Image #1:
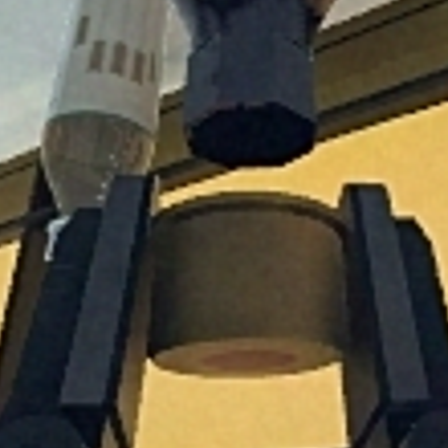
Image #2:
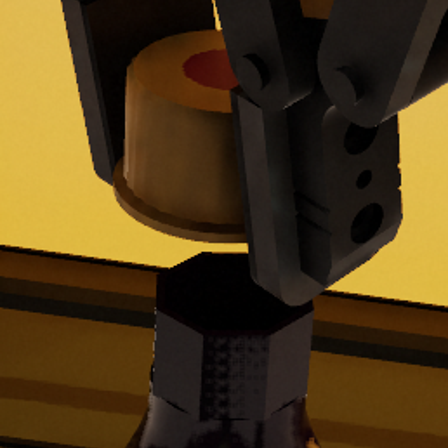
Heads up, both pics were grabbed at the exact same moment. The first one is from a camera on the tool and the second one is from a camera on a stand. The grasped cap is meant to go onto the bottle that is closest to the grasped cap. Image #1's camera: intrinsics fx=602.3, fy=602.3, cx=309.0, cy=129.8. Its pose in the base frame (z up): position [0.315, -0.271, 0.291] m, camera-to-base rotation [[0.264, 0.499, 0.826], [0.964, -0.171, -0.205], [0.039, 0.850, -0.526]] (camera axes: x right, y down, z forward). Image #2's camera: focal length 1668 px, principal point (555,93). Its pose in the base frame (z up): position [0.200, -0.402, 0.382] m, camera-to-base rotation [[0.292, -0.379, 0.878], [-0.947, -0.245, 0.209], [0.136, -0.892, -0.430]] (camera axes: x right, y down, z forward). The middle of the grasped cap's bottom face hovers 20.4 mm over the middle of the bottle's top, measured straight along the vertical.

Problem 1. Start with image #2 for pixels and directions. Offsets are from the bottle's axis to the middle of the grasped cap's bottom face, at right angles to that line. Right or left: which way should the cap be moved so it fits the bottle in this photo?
right

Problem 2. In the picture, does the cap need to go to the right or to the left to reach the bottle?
It needs to go to the right.

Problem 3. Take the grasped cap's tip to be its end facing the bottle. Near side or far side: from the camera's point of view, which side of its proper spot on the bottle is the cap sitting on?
Near side

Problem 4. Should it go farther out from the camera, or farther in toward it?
Farther out from the camera, 2 mm.

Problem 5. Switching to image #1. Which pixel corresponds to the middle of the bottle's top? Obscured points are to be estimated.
(251,139)

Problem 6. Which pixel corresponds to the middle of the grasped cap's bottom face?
(250,234)

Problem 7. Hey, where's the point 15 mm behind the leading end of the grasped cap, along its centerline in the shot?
(249,326)

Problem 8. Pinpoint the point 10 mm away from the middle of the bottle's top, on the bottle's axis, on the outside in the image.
(250,187)

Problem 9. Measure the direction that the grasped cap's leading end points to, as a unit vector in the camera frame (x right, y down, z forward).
[-0.04, -0.85, 0.53]

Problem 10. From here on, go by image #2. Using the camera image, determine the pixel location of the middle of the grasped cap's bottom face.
(224,187)

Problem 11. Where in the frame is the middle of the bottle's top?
(235,291)

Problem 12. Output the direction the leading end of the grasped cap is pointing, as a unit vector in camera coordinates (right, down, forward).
[-0.13, 0.89, 0.43]

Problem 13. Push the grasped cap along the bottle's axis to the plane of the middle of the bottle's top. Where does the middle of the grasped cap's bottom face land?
(218,299)

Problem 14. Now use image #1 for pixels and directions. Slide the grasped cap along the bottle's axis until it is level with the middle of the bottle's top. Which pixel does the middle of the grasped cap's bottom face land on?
(251,129)
